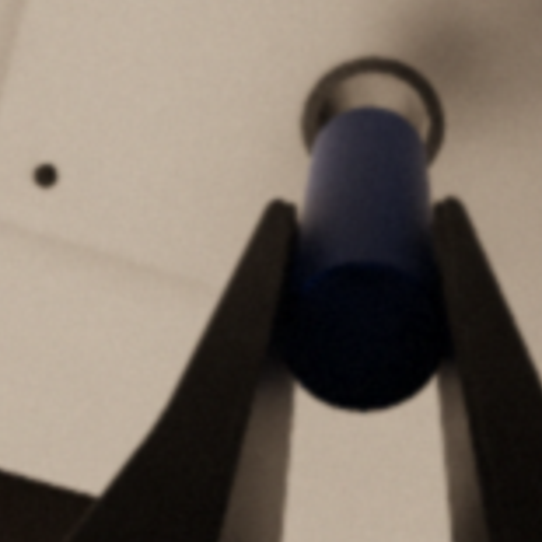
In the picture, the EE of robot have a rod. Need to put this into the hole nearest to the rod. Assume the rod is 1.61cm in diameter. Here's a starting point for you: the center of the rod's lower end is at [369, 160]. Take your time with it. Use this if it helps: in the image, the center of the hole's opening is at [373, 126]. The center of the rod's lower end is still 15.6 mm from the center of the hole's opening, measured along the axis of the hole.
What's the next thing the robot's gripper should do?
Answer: Move the rod 1 mm to the right. Then push it straight in.
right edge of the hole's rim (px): [429, 126]
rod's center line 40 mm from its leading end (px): [364, 294]
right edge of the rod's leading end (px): [426, 160]
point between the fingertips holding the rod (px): [357, 214]
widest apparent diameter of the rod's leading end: 115 px
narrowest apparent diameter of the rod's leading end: 108 px
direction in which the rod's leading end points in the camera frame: [-0.01, -0.23, 0.97]
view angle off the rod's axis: 20°
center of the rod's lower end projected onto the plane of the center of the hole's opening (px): [369, 126]
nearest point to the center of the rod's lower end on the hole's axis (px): [373, 160]
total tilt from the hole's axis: 1°
